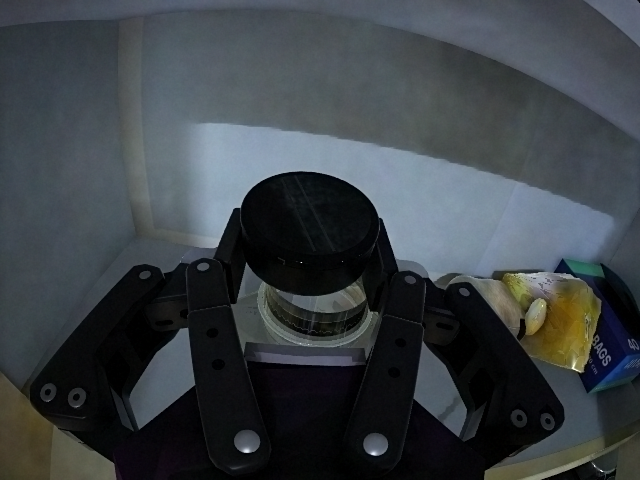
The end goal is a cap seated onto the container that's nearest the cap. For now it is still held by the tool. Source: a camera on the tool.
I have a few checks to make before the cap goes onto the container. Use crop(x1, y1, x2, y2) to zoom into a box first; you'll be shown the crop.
crop(170, 170, 390, 390)
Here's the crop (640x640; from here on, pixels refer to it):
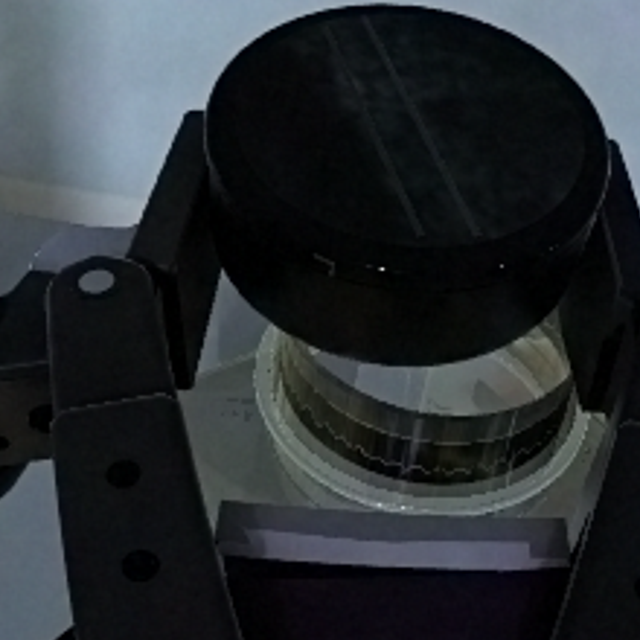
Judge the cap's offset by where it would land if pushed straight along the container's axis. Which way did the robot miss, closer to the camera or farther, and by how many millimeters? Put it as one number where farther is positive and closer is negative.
+3.5 mm
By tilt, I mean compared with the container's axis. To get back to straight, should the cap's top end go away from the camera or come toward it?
Away
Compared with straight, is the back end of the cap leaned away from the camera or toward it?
Toward the camera
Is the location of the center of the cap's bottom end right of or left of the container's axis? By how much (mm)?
8.6 mm left
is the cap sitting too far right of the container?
no
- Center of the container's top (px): (439, 303)
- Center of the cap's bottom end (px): (396, 213)
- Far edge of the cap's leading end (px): (420, 99)
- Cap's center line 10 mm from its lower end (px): (403, 164)
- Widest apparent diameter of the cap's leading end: 370 px
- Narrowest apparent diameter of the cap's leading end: 270 px
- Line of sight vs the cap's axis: 43.7 degrees
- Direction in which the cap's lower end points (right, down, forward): [-0.14, 0.69, 0.71]
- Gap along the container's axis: 12.7 mm
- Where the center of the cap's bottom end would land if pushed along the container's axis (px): (386, 279)
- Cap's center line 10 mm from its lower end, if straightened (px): (404, 156)
